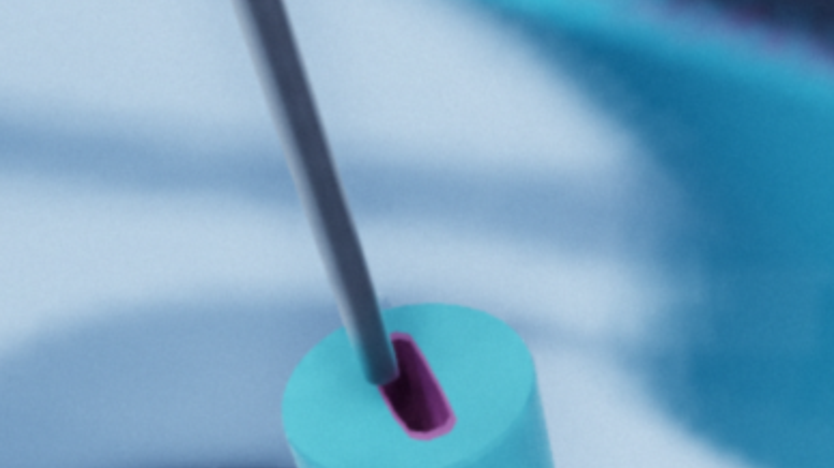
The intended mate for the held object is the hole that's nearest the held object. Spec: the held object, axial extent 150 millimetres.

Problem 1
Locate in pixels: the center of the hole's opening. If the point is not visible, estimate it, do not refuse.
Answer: (408, 385)
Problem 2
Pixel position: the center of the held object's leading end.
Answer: (378, 369)
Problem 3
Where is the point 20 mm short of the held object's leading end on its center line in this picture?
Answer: (311, 168)
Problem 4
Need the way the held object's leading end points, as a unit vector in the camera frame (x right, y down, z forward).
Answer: [0.07, 0.71, 0.70]
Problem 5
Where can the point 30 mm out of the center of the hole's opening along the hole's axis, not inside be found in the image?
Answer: (317, 61)
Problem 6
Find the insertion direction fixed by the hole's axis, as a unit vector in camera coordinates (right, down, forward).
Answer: [0.05, 0.71, 0.70]
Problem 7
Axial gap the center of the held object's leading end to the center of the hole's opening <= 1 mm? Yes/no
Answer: yes
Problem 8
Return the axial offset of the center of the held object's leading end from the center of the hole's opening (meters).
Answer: 0.0007 m
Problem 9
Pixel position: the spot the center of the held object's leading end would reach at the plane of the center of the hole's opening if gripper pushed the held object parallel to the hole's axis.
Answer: (380, 375)
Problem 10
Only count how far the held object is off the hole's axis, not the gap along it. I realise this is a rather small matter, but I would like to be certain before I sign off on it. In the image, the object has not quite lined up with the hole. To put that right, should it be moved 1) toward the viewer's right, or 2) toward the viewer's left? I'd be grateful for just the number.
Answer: 1
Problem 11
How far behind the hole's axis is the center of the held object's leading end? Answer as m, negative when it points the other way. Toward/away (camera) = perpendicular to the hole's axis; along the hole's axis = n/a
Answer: 0.0020
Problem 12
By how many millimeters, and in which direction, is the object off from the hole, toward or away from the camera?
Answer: 2.0 mm away from the camera
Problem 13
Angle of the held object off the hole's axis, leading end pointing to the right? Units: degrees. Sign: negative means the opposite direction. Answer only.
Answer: 1
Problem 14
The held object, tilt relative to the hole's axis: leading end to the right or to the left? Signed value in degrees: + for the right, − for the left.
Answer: 1
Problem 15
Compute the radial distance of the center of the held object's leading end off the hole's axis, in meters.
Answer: 0.0028 m
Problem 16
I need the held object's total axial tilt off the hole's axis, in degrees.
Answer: 1°
